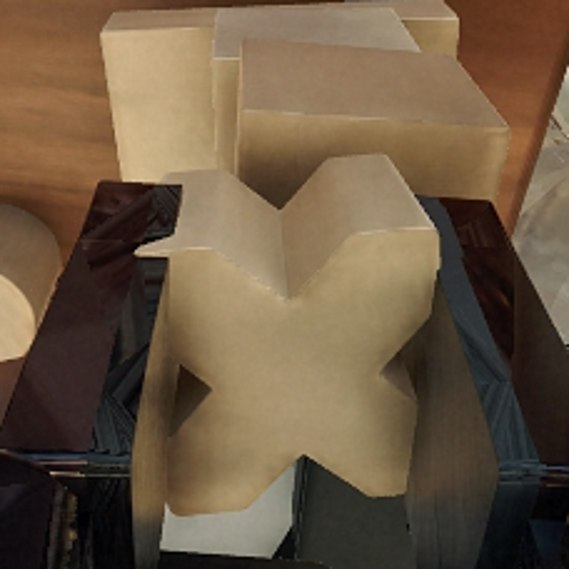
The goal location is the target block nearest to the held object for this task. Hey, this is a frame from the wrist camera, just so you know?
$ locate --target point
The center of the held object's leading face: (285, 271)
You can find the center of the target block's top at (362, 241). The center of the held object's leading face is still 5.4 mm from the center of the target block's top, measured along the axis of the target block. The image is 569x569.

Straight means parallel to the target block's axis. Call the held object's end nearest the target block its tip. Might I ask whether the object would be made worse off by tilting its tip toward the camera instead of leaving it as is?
No
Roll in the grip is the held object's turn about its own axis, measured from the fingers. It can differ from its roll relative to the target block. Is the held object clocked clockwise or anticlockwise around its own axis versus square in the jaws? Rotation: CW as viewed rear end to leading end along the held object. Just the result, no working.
Anticlockwise
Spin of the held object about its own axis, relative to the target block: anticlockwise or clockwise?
Anticlockwise
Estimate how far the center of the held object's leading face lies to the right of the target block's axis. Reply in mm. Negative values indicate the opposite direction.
-8.9
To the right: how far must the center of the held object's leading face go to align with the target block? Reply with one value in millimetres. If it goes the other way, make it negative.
8.9
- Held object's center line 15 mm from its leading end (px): (290, 329)
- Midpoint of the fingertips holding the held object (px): (289, 280)
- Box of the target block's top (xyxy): [226, 108, 516, 351]
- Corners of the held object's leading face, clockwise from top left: (158, 172), (390, 151), (399, 360), (190, 381)
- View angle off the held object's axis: 21°
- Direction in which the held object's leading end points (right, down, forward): [-0.06, -0.38, 0.92]
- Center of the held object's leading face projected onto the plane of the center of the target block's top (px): (283, 247)
